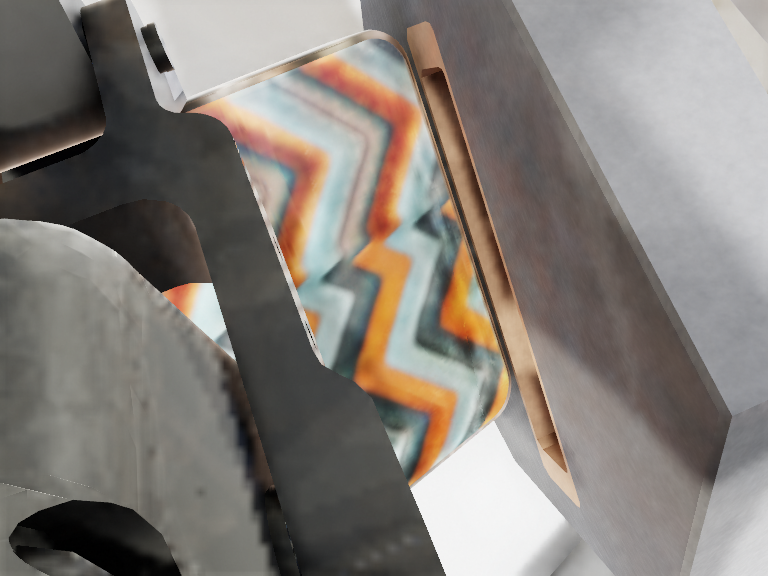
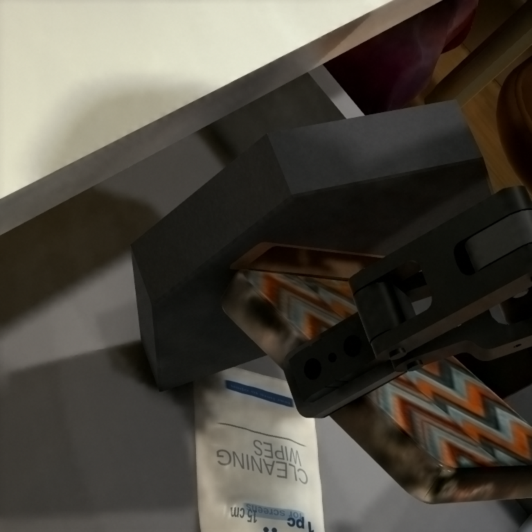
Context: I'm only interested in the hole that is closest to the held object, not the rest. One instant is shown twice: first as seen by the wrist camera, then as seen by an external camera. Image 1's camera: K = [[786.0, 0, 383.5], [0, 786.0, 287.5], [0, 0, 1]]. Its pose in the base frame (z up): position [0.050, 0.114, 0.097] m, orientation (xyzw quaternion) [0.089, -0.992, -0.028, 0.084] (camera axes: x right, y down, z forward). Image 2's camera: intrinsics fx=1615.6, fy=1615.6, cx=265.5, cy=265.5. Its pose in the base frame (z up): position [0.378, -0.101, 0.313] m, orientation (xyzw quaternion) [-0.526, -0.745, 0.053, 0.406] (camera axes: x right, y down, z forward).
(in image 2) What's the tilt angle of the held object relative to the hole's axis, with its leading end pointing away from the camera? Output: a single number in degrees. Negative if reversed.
14
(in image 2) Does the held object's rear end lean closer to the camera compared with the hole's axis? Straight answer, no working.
Yes
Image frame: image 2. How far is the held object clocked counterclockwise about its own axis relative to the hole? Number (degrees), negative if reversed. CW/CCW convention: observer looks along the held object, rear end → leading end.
-2
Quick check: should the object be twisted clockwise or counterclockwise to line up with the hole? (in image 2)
counterclockwise
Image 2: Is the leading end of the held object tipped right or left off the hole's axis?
Left
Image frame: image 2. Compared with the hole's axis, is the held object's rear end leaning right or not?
Yes
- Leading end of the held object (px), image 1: (442, 225)
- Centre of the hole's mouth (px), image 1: (496, 279)
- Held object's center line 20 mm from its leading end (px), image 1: (368, 270)
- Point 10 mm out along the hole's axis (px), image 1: (448, 299)
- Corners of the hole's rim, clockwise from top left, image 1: (418, 69), (441, 66), (569, 476), (538, 445)
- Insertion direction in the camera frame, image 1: [0.92, -0.37, 0.12]
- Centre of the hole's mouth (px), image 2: (336, 265)
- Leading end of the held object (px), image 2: (295, 290)
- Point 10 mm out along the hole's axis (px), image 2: (347, 290)
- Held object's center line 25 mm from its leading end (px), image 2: (341, 333)
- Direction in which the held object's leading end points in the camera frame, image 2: [-0.61, -0.57, 0.55]
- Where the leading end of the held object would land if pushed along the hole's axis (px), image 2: (291, 282)
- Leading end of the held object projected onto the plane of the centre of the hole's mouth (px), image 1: (458, 219)
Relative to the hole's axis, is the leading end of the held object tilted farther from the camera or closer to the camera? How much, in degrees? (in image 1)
24° farther
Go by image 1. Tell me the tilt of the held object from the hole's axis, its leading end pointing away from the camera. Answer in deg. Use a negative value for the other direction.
24
